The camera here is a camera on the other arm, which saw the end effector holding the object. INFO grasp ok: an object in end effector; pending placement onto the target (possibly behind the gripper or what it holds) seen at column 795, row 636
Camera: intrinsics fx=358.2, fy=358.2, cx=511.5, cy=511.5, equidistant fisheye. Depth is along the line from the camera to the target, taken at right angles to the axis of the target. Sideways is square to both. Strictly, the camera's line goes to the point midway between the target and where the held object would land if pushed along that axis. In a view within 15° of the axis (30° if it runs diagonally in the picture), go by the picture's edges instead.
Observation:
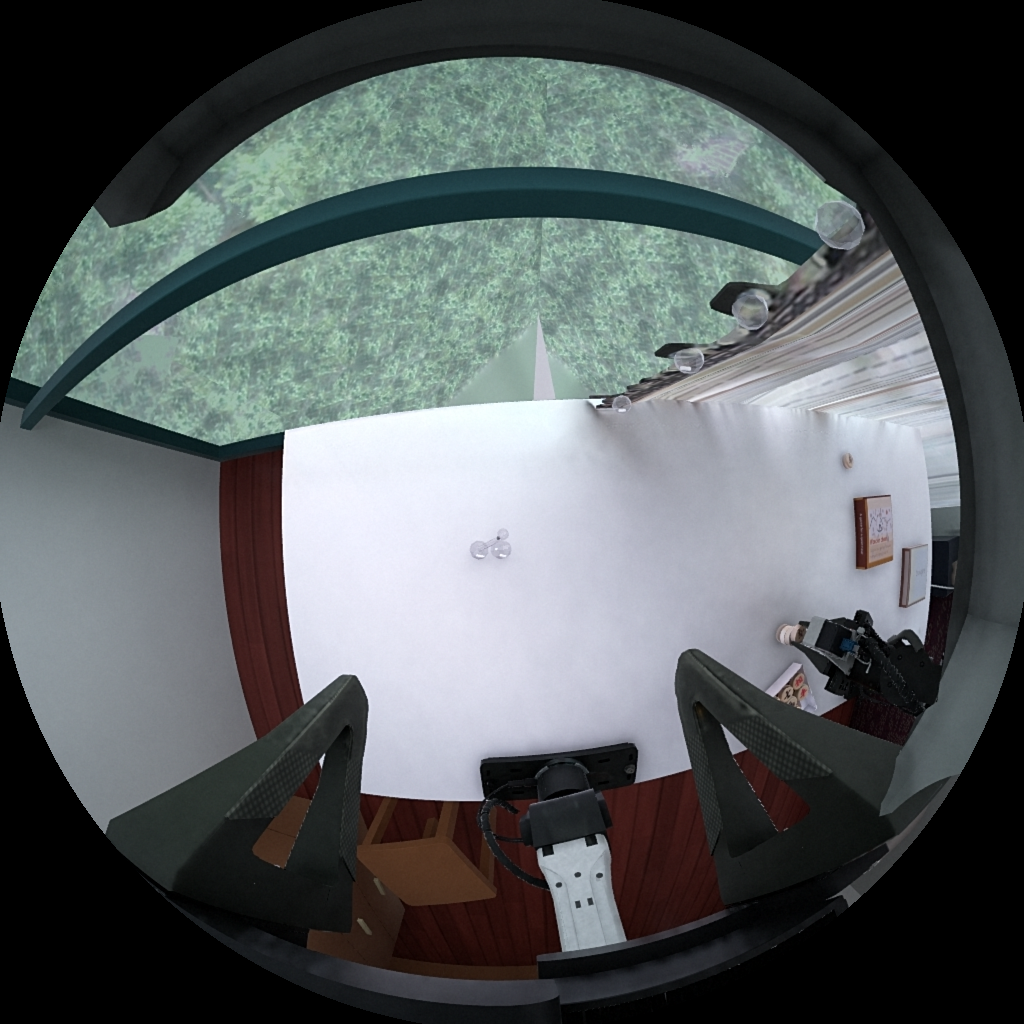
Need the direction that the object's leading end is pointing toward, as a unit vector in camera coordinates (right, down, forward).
[-0.04, 0.03, 1.00]
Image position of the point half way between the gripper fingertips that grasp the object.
[796, 632]
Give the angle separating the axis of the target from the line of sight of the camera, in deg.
49°
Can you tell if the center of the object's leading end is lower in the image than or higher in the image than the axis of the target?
Higher
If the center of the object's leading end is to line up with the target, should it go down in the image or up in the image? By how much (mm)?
Down, 5 mm
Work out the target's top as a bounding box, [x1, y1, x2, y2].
[788, 627, 801, 645]
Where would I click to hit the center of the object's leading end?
[796, 633]
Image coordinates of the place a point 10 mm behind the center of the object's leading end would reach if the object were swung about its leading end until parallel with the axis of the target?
[800, 634]
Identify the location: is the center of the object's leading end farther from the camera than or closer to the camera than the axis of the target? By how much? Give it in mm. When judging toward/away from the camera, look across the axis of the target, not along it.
Hard to tell from this view: probably between 9 mm closer and 2 mm farther. A closer look or another angle would help.
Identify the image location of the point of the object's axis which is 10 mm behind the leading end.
[801, 635]
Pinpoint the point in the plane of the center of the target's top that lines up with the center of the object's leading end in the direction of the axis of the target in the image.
[795, 632]
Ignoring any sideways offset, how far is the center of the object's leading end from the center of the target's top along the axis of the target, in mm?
2 mm
